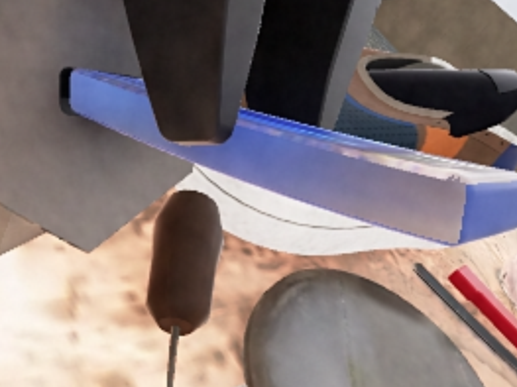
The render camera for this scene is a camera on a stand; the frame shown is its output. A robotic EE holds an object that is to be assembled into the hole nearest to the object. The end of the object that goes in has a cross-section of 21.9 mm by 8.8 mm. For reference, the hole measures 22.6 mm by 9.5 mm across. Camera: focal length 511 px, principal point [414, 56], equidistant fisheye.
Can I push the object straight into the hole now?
Not yet. Turn the object 2 deg anticlockwise, as seen from its rear end. Then slide it straight in.

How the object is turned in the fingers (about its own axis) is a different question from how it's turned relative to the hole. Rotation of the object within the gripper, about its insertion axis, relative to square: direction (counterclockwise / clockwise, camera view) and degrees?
counterclockwise, 9°

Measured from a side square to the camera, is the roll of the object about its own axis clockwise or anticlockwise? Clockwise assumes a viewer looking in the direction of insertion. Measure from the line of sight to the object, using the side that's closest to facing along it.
anticlockwise
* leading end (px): [106, 94]
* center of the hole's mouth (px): [102, 95]
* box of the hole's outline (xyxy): [59, 67, 141, 119]
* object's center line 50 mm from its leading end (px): [298, 157]
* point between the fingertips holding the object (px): [246, 159]
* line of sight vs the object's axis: 36 deg
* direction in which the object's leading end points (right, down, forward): [-0.92, -0.14, 0.37]
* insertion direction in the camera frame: [-0.91, -0.13, 0.39]
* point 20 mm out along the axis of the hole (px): [159, 114]
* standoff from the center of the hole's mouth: 1.2 mm
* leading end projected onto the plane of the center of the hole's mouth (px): [103, 93]
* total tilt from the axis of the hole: 2 deg
